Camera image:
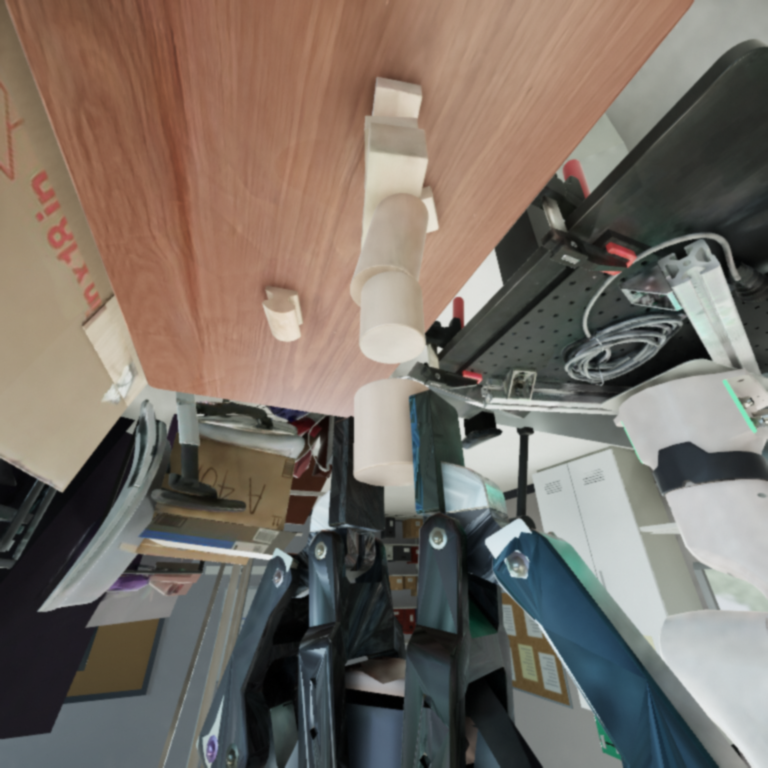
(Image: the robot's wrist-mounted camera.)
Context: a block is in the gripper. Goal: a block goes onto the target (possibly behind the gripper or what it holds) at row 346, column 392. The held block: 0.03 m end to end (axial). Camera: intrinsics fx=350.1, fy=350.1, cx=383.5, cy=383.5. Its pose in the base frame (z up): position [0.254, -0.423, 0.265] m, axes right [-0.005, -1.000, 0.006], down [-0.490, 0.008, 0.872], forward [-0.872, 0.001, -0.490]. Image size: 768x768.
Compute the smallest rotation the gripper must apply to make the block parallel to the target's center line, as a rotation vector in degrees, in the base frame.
[-1, 0, 0]
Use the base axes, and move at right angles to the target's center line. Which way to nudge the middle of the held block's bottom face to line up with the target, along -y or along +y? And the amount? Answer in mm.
-y, 1 mm
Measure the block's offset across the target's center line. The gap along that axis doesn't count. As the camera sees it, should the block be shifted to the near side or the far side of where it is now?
the far side
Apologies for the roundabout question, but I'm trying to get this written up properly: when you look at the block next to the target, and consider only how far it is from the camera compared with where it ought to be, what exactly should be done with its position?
Move it farther from the camera
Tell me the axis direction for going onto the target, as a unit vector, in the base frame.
[0.00, 0.00, -1.00]
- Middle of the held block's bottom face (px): (392, 396)
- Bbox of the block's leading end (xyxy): [354, 377, 431, 413]
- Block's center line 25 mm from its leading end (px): (396, 462)
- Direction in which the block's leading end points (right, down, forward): [-0.03, -0.87, 0.49]
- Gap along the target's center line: 28 mm
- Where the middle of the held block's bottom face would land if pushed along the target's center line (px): (391, 336)
